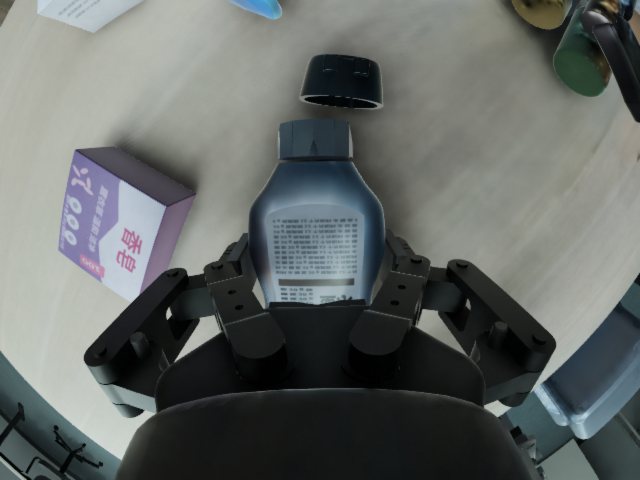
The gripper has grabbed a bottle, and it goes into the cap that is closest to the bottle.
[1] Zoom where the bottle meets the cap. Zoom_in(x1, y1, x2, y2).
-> zoom_in(200, 30, 540, 370)
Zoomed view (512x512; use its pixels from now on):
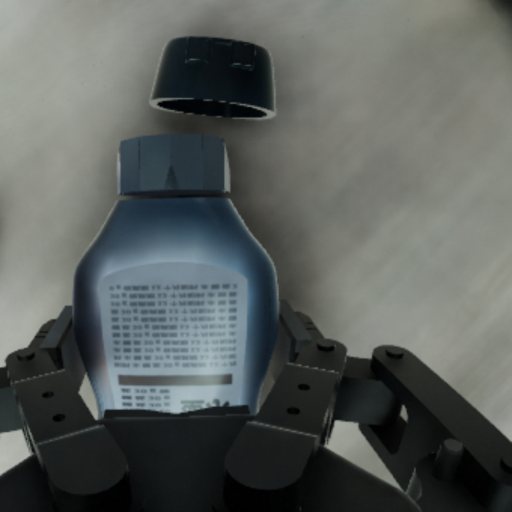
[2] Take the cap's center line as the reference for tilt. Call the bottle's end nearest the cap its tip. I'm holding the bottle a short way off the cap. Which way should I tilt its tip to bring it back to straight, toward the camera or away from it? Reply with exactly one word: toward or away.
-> toward
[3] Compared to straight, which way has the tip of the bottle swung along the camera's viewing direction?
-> Away from the camera
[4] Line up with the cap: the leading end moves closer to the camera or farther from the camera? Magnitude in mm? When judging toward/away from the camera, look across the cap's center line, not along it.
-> Unclear from this view: somewhere between 2.0 mm closer and 13.0 mm farther. I'd look again from closer, or from another side.
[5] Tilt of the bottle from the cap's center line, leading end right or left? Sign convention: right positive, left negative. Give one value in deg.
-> -6
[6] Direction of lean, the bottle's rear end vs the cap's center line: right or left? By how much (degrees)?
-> Right, 6°
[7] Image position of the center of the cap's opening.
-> (211, 109)
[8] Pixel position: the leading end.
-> (172, 143)
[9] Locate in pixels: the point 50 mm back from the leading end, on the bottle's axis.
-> (175, 299)
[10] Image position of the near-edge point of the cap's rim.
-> (215, 100)
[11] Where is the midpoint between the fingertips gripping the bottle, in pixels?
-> (175, 327)
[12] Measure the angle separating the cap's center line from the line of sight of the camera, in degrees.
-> 82°
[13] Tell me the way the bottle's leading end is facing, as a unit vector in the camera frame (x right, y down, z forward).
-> [-0.02, -0.97, -0.23]
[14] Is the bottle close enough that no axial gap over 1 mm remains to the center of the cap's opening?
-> No
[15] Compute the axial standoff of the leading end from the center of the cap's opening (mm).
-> 12.2 mm
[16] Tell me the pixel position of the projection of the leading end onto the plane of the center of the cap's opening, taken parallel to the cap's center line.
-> (175, 105)
